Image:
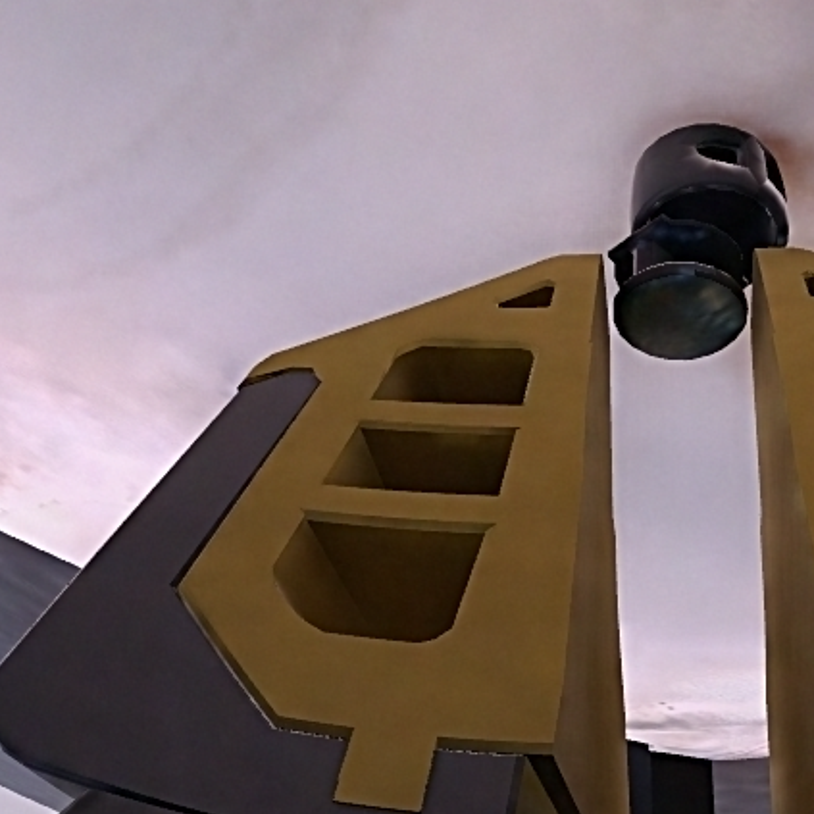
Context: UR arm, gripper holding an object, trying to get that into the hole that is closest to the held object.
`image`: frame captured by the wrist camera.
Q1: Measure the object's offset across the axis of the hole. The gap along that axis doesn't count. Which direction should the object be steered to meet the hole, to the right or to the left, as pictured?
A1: It should be steered to the right.
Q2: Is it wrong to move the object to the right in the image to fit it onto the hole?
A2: No
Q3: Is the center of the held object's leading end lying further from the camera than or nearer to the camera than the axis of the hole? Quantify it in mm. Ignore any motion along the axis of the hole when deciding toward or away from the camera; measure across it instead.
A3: 2 mm further
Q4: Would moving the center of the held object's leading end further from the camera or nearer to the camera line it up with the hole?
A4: nearer
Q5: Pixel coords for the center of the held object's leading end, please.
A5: [678, 265]
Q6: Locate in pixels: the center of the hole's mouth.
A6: [710, 241]
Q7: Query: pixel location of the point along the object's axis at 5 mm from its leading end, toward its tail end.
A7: [679, 300]
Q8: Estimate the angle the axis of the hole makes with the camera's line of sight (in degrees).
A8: 41
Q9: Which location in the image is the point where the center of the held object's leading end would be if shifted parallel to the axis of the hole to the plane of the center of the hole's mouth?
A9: [678, 259]
